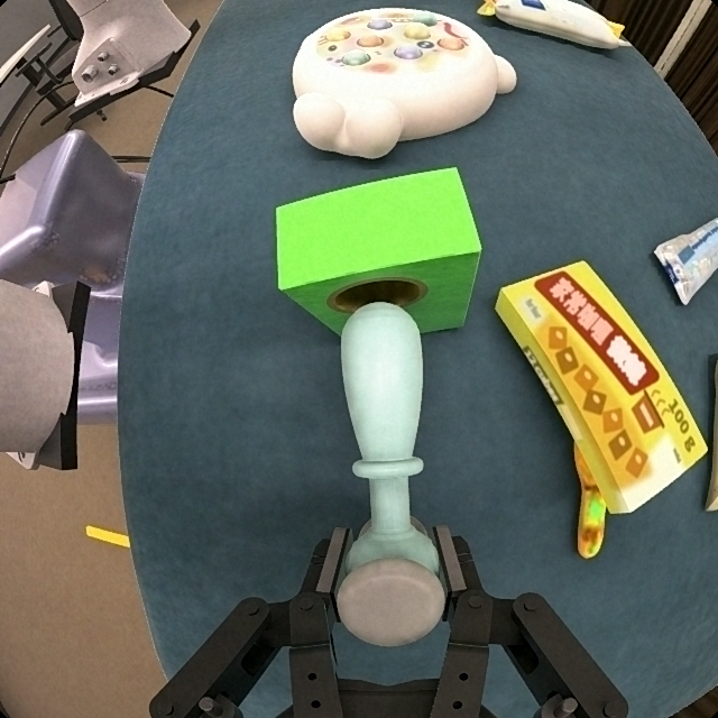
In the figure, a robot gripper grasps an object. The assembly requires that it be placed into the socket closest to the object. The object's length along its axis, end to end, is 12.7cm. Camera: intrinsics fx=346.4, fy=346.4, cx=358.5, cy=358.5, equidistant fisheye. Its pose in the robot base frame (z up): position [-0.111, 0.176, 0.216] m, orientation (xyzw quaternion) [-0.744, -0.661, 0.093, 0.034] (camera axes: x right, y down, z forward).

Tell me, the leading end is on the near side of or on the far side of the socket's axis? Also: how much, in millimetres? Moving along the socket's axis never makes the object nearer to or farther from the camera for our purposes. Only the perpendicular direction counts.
0 mm

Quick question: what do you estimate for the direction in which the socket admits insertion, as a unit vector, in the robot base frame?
[-1.00, -0.01, 0.00]

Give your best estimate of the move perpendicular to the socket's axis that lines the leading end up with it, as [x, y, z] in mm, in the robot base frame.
[0.0, 0.2, 0.1]

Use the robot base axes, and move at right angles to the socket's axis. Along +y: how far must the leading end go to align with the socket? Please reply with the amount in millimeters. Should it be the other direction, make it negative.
0

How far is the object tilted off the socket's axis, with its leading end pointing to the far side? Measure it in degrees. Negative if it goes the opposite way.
1

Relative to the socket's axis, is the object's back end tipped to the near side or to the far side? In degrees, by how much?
Near side, 1°

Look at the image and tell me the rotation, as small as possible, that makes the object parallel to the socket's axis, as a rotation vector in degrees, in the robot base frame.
[0, 1, 4]

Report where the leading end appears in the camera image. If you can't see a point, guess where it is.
(378, 303)

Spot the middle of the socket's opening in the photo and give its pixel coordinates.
(377, 297)

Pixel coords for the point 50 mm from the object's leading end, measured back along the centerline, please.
(385, 426)

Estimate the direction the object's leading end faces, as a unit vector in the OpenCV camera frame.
[-0.05, -0.98, 0.20]

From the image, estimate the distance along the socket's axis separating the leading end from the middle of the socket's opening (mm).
3 mm

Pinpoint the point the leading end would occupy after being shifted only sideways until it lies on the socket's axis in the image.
(378, 303)

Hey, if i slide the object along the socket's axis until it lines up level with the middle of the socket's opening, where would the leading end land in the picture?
(377, 297)

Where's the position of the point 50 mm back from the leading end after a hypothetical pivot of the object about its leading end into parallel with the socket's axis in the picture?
(394, 425)

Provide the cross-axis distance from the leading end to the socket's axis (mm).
0 mm
